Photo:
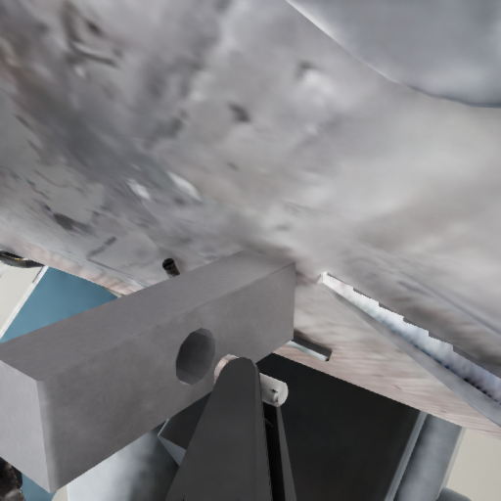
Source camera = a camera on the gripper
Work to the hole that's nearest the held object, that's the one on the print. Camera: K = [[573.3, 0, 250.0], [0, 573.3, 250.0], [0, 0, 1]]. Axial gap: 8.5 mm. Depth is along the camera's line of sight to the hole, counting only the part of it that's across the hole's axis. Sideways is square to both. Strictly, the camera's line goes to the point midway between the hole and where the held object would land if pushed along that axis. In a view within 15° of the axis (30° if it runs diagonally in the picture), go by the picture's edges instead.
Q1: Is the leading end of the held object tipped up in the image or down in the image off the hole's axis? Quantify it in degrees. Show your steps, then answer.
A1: Leading end at (220, 369)
10 mm back along its center line: (258, 385)
If it were straight, that would be at (258, 385)
The difference has a component of 0.3 px down in the image
At about 5.1 px/mm, that's 0.3 / 5.1 = 0.1 mm
Its rear end leans asin(0.1 / 10) = 1° that way, so its leading end points up in the image
Answer: 1° up

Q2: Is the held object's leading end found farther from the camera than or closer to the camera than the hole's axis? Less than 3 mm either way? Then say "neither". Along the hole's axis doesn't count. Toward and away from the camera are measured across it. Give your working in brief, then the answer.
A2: Leading end at (220, 369), hole at (196, 356)
Gap along the axis ≈ 8.5 mm
Pushed straight in, it lands at (190, 357)
Its miss has a component of 4.6 px closer to the camera
Scale that way ≈ 2.76 px/mm
Offset = 4.6 / 2.76 = 1.7 mm
Answer: neither
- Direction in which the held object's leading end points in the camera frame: [-0.80, -0.20, 0.57]
